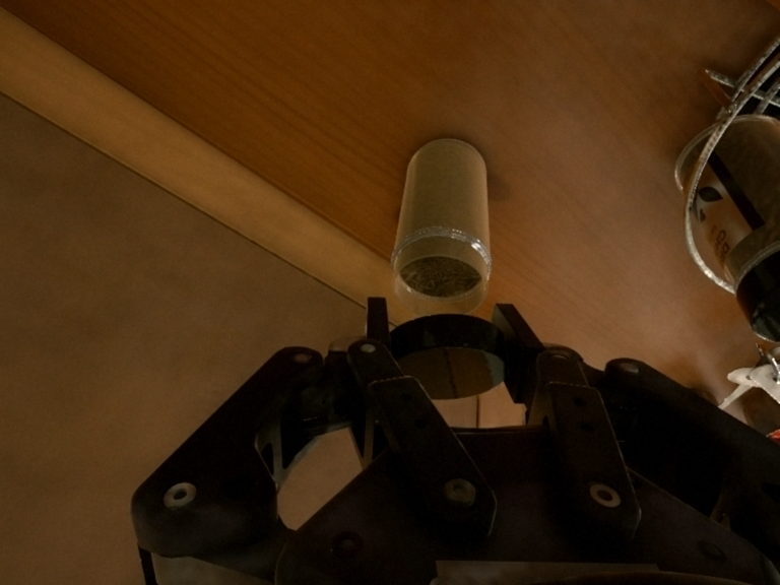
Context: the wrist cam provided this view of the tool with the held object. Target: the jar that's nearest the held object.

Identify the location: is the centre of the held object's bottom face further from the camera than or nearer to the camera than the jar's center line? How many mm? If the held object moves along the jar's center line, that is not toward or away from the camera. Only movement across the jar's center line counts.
0.6 mm nearer

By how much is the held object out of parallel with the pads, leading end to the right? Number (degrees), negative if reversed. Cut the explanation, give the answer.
0

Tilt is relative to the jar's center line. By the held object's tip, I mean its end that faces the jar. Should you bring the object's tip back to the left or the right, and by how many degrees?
The right, 7°

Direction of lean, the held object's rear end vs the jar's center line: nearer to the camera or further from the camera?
Further

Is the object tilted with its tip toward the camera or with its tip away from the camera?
It's tilted 7° with its tip toward the camera.

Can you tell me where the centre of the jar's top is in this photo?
[439, 289]

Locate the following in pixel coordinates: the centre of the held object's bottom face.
[443, 346]

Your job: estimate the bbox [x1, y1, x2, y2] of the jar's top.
[391, 254, 488, 319]

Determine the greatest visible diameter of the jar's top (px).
96

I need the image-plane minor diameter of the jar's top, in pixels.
65

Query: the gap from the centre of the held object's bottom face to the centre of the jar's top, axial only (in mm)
29.3

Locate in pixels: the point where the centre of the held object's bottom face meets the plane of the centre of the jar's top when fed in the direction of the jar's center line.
[446, 289]
